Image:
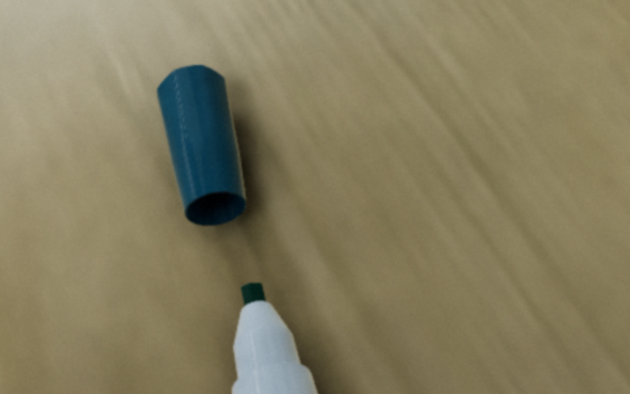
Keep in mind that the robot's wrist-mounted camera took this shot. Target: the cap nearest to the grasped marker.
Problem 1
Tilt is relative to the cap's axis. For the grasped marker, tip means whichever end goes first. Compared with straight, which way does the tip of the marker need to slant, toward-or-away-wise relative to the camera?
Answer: Toward the camera

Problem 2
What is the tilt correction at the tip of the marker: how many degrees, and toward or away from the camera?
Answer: 7° toward the camera

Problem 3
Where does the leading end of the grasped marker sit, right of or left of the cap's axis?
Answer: Right

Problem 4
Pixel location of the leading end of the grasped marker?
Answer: [248, 282]

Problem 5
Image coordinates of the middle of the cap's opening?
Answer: [215, 209]

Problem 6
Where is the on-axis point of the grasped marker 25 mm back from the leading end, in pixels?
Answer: [270, 387]

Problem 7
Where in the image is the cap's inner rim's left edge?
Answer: [186, 215]

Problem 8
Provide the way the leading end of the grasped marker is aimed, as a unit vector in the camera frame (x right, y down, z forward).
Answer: [-0.23, -0.74, 0.63]

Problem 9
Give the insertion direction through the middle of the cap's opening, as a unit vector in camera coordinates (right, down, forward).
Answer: [-0.23, -0.81, 0.53]

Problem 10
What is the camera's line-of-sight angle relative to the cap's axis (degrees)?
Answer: 58°

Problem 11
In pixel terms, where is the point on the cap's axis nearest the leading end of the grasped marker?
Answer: [231, 285]

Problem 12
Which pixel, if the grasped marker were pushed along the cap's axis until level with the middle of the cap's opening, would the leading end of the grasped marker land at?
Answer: [232, 206]
